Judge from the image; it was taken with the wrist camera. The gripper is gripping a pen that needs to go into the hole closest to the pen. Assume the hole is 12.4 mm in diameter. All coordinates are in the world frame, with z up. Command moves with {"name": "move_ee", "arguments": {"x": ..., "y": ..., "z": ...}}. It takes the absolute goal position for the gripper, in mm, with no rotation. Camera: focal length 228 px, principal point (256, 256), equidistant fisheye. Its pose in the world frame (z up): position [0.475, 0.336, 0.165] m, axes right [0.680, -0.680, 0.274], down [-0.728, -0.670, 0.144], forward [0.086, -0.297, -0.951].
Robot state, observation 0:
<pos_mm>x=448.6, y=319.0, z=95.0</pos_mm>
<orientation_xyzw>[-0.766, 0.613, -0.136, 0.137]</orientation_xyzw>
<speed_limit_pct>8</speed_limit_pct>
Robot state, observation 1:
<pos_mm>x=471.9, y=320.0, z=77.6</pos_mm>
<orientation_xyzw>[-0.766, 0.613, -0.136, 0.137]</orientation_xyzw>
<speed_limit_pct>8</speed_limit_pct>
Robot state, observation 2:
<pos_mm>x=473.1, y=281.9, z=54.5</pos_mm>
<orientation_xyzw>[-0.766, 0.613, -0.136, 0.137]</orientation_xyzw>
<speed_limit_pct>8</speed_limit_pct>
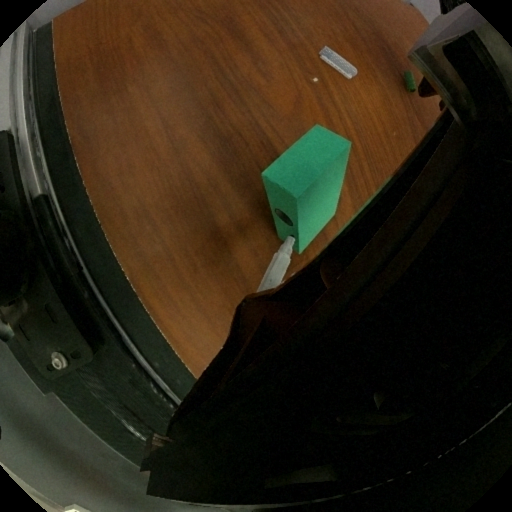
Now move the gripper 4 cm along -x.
{"name": "move_ee", "arguments": {"x": 433.1, "y": 281.9, "z": 54.5}}
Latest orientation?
[-0.766, 0.613, -0.136, 0.137]
